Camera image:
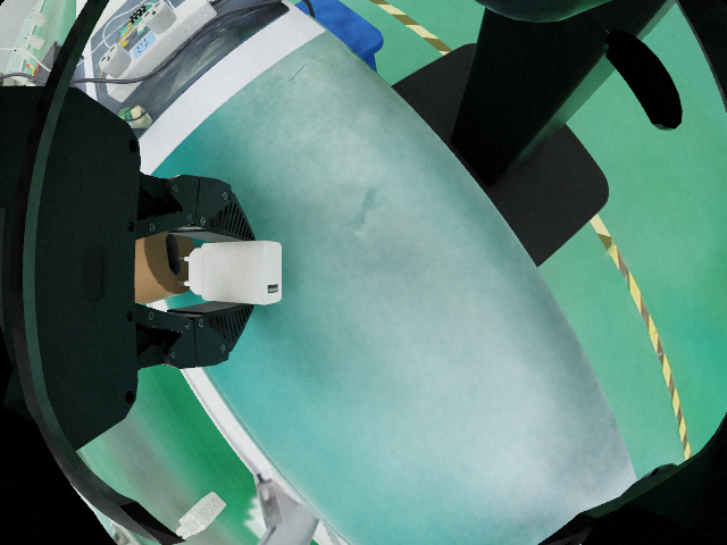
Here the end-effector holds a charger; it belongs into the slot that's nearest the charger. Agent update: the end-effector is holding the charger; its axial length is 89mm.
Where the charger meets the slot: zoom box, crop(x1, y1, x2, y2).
crop(150, 190, 330, 370)
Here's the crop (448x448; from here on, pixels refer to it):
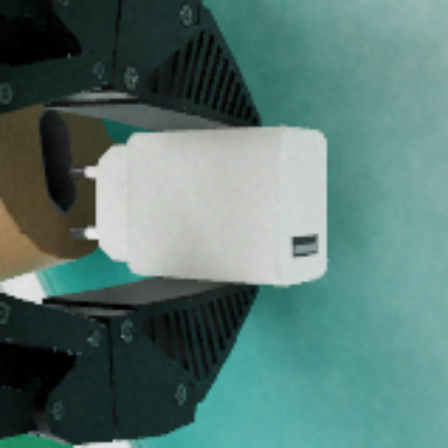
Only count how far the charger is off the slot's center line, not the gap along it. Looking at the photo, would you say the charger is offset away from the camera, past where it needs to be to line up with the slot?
No
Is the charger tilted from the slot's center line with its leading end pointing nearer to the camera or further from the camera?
Further
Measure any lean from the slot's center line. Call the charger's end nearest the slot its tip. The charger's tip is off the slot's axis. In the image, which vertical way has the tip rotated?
Up
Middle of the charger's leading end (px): (71,202)
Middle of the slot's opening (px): (57,159)
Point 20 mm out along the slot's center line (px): (102,142)
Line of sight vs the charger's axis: 41°
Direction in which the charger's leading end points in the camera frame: [-0.97, -0.01, 0.25]
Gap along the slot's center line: 5 mm
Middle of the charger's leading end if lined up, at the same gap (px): (68,155)
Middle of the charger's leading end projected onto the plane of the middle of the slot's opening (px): (60,206)
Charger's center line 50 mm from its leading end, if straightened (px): (196,160)
